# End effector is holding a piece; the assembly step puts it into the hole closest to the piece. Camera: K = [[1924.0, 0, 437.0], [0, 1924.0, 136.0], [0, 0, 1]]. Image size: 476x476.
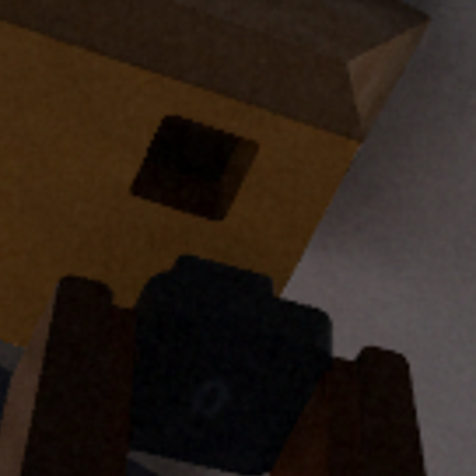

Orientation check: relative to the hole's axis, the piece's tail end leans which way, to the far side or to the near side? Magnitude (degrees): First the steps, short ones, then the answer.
Leading end at [209, 302]
10 mm back along its center line: [214, 383]
If it were straight, that would be at [215, 376]
The difference has a component of 6.8 px to the far side
At about 9.85 px/mm, that's 6.8 / 9.85 = 0.7 mm
Its tail end leans asin(0.7 / 10) = 4° that way, so its leading end points to the near side
Answer: 4° to the far side
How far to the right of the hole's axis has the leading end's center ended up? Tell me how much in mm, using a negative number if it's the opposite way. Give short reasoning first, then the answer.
Leading end at [209, 302], hole at [194, 169]
Gap along the axis ≈ 20.3 mm
Pushed straight in, it lands at [198, 173]
Its miss has a component of 2.9 px right
Scale that way ≈ 10.84 px/mm
Offset = 2.9 / 10.84 = 0.3 mm
Answer: 0.3
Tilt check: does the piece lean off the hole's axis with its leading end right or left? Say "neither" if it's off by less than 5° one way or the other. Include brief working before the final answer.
Leading end at [209, 302]
10 mm back along its center line: [214, 383]
If it were straight, that would be at [215, 376]
The difference has a component of 1.1 px left
At about 12.61 px/mm, that's 1.1 / 12.61 = 0.1 mm
Its tail end leans asin(0.1 / 10) = 1° that way, so its leading end points right
Answer: neither
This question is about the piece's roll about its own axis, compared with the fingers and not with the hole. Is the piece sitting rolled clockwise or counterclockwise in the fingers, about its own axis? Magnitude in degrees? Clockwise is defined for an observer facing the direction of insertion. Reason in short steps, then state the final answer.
Across its leading end, its midline runs from [160, 289] to [256, 314]
Square in the fingers, that would run from [160, 290] to [256, 313]
So it's rolled about 2° clockwise
Answer: 2° clockwise
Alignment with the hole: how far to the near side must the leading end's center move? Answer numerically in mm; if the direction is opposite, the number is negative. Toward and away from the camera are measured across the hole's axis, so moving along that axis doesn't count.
0.5
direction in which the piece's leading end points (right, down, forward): [-0.14, -0.58, 0.80]
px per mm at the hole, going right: 10.8
